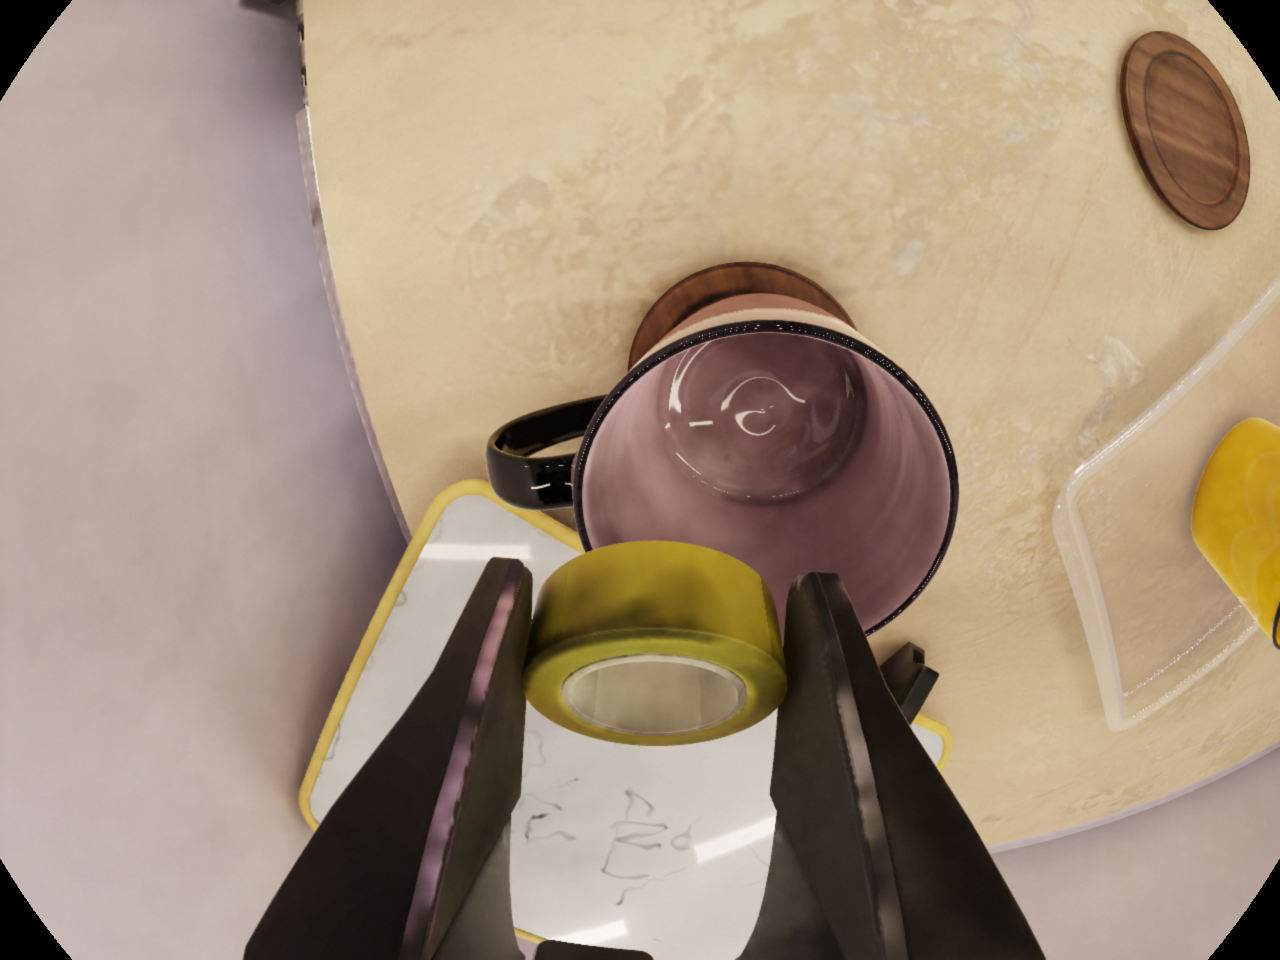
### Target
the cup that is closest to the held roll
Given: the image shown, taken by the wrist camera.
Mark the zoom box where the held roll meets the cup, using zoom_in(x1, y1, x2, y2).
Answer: zoom_in(290, 180, 1070, 960)
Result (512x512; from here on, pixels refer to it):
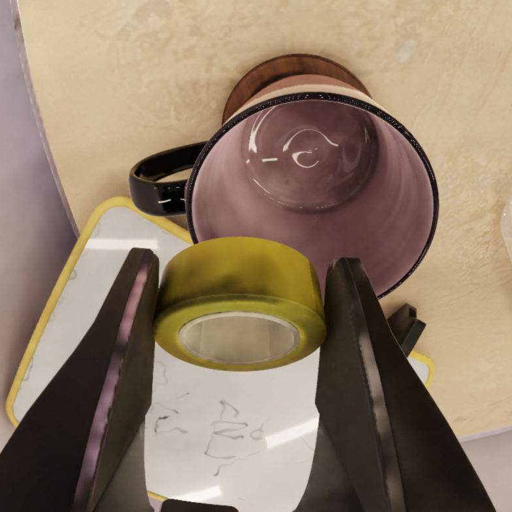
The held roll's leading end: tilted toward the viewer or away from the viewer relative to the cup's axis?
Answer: Toward
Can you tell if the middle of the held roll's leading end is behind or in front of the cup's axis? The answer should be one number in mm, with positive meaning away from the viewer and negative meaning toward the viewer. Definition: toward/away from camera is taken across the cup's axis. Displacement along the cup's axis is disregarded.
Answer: 10.1
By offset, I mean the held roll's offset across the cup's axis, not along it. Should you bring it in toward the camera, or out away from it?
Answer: In toward the camera
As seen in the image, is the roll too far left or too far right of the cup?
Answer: Too far left
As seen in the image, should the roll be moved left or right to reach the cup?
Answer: Right
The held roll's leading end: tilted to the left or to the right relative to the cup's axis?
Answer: Left
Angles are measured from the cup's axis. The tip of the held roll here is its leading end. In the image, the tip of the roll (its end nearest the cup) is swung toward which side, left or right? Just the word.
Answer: left
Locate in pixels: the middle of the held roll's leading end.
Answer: (239, 289)
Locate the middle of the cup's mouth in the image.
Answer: (313, 225)
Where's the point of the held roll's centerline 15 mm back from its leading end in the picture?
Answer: (239, 334)
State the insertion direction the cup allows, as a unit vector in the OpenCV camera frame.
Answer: [0.20, -0.45, 0.87]
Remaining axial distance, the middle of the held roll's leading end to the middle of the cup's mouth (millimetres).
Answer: 25.4 mm
